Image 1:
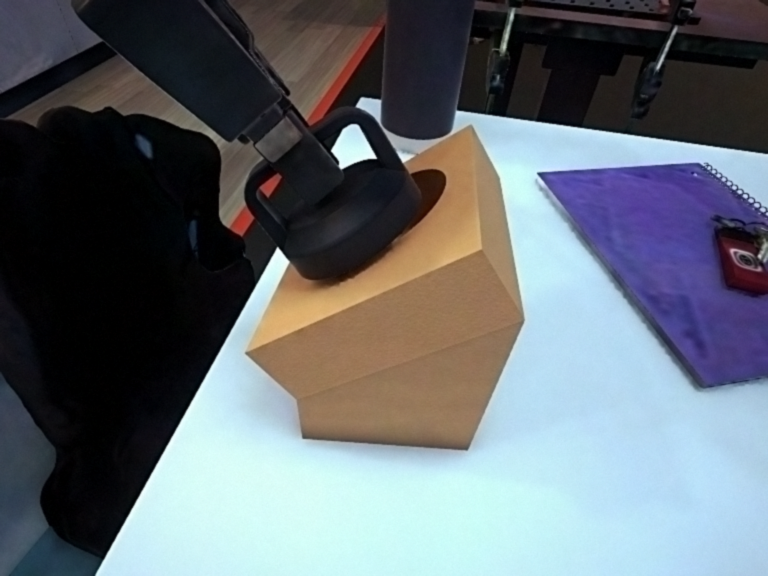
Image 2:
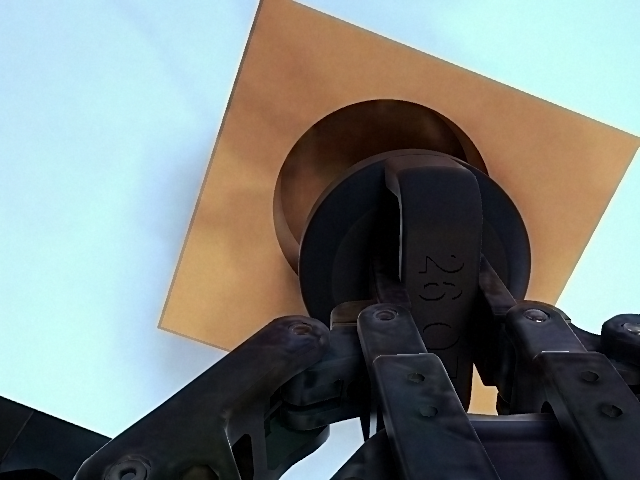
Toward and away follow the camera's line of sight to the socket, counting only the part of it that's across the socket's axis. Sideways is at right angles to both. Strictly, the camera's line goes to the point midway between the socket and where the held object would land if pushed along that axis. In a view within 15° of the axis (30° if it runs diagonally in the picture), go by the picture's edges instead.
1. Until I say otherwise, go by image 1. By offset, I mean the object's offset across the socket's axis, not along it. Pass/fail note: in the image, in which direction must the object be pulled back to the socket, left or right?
Right

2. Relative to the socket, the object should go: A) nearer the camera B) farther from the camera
B

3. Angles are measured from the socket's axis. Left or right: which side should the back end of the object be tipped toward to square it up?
Left
